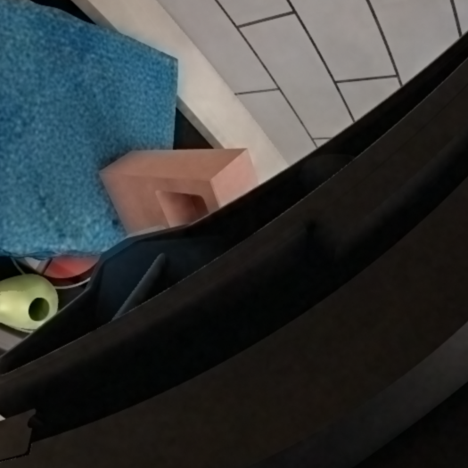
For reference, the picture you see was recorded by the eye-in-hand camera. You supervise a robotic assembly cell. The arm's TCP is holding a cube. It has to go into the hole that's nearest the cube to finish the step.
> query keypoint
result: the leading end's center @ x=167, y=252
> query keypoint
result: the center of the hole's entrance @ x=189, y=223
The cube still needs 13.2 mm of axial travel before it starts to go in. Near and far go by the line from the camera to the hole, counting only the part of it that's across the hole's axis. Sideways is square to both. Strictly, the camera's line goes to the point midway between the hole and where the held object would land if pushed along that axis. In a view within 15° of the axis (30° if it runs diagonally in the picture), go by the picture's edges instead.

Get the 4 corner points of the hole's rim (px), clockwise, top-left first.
x=154, y=189, x=202, y=195, x=225, y=258, x=178, y=246
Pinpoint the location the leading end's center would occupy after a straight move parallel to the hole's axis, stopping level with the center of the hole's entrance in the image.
x=192, y=230
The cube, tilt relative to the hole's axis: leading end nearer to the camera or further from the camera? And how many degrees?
0 deg
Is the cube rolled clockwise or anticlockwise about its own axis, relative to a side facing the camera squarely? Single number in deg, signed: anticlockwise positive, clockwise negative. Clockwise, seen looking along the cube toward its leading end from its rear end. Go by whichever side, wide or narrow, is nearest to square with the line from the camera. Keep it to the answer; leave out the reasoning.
-21
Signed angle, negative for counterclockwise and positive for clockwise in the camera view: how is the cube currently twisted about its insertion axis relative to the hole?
-19°
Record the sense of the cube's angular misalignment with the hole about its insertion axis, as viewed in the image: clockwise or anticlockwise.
anticlockwise
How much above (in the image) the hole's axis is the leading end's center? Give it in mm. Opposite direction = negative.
-3
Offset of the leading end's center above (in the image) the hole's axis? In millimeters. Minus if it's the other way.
-3
